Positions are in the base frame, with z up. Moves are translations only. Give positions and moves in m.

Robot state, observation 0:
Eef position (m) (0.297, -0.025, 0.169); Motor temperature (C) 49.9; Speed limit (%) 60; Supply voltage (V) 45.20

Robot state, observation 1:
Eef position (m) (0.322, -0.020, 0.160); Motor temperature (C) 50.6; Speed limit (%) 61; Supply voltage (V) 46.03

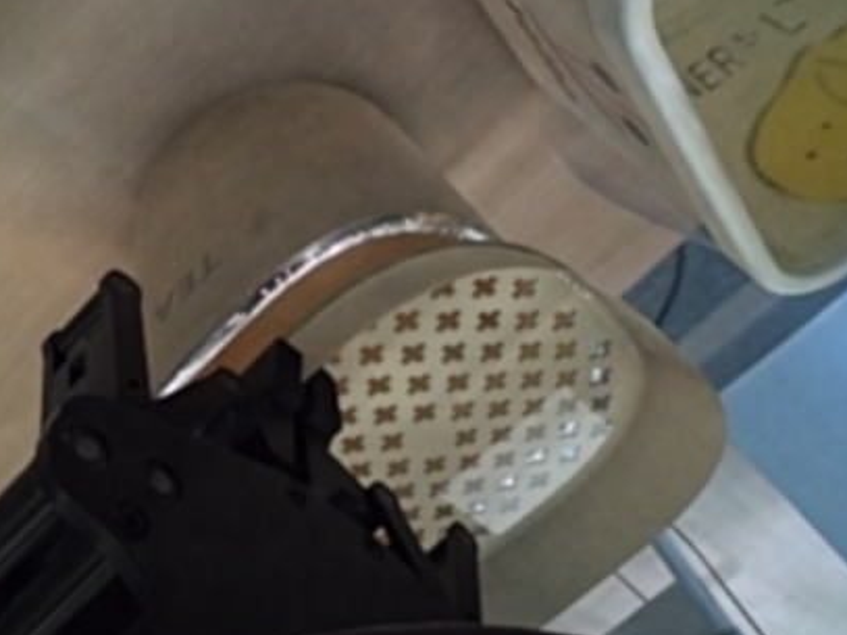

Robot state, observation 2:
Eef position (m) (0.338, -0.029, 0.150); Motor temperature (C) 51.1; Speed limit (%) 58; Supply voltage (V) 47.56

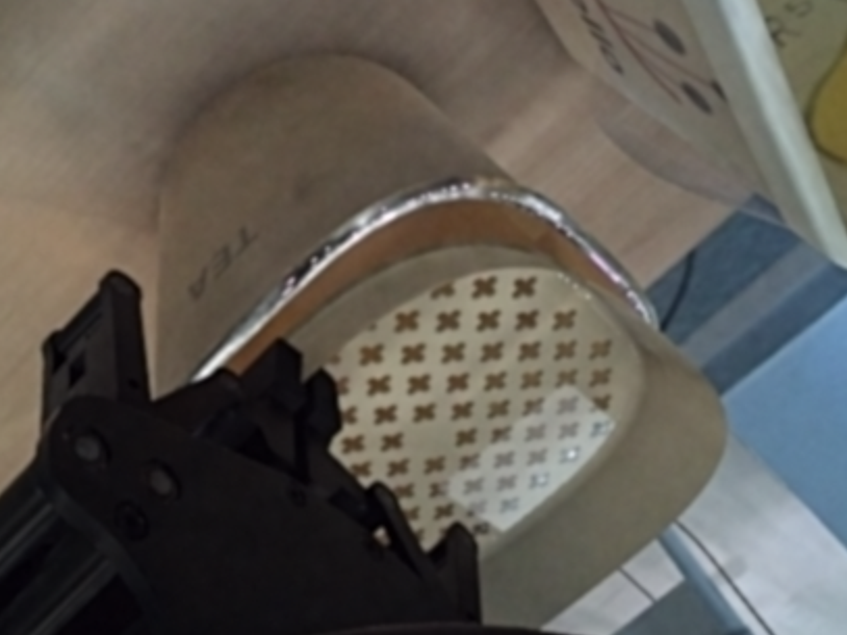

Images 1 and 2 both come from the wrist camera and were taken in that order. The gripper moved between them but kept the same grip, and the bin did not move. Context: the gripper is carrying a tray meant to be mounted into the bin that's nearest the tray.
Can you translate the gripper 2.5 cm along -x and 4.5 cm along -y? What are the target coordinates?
(0.313, -0.074, 0.150)
